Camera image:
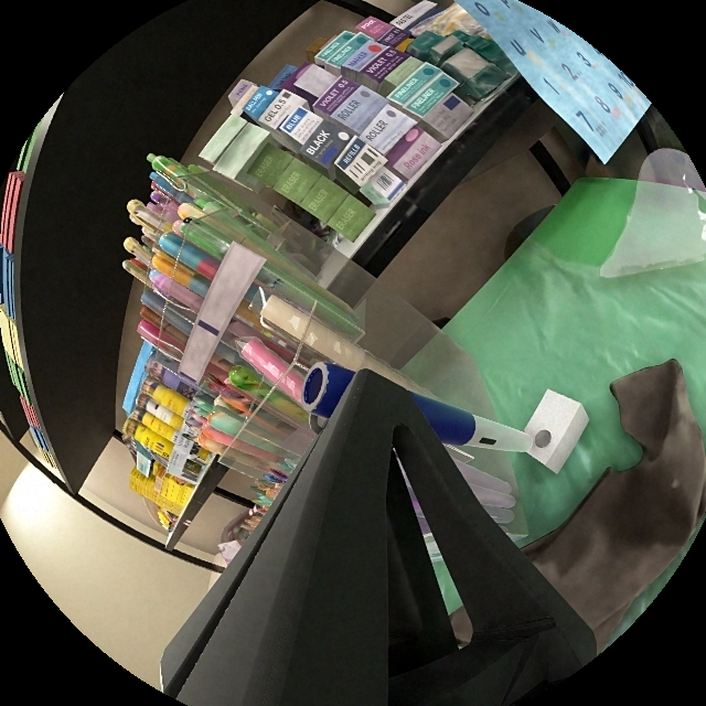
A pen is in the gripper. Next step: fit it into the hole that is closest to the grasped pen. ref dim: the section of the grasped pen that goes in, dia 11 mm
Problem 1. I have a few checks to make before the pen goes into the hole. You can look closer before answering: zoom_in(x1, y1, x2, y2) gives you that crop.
zoom_in(480, 380, 600, 500)
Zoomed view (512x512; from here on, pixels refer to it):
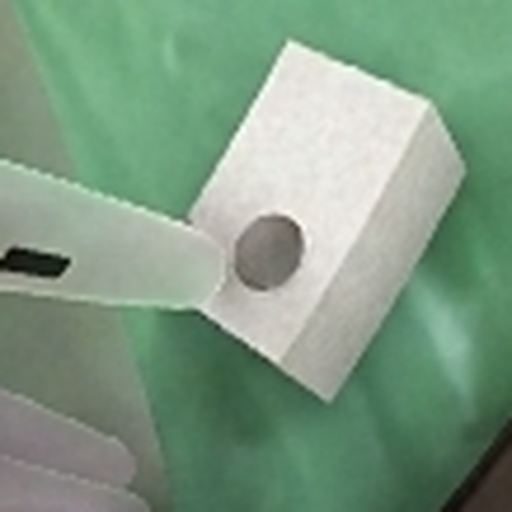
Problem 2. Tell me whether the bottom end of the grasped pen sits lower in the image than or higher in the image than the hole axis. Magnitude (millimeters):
lower, 4.9 mm
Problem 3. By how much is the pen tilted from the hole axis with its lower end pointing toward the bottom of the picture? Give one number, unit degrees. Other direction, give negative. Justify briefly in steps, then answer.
Lower end at (198, 271)
50 mm back along its center line: (59, 239)
If it were straight, that would be at (27, 142)
The difference has a component of 91.4 px toward the bottom of the picture
At about 7.63 px/mm, that's 91.4 / 7.63 = 12.0 mm
Its back end leans asin(12.0 / 50) = 14° that way, so its lower end points toward the top of the picture
Answer: -14
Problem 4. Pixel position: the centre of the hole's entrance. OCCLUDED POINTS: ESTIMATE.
(268, 251)
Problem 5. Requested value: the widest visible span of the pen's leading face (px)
67 px
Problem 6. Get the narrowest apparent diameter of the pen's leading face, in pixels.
58 px
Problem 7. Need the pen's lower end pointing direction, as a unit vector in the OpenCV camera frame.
[0.79, 0.33, 0.51]
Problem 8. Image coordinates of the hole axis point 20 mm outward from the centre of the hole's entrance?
(223, 211)
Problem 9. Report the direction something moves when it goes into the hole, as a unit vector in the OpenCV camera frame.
[0.80, 0.50, 0.34]
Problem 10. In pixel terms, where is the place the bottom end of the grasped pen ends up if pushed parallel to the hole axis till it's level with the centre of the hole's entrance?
(242, 305)
